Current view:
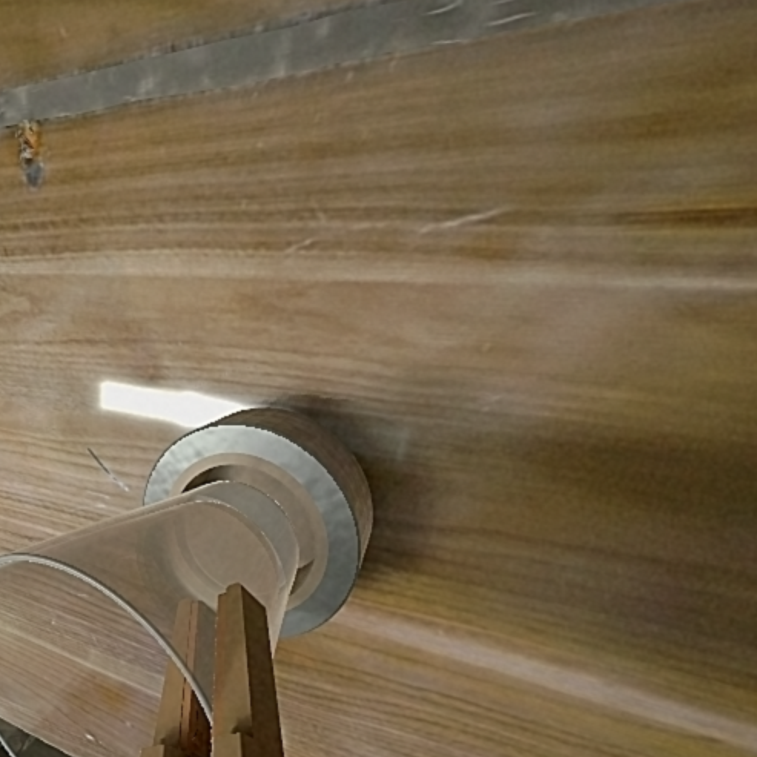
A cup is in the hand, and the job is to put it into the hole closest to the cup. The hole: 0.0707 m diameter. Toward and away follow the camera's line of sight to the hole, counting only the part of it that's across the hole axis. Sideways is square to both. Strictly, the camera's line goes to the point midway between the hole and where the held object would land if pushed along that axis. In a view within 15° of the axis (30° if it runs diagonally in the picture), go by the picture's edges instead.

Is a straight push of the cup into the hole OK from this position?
No. Swing the cup's tail end 3° closer to the camera, pivoting on its leading end. Then push it straight in.
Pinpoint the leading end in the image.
(238, 540)
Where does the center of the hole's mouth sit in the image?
(240, 537)
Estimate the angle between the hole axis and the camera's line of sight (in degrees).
33°
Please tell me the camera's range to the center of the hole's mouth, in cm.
21.6 cm
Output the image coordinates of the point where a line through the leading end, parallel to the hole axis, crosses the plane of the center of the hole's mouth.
(240, 537)
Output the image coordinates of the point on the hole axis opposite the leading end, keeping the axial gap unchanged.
(237, 540)
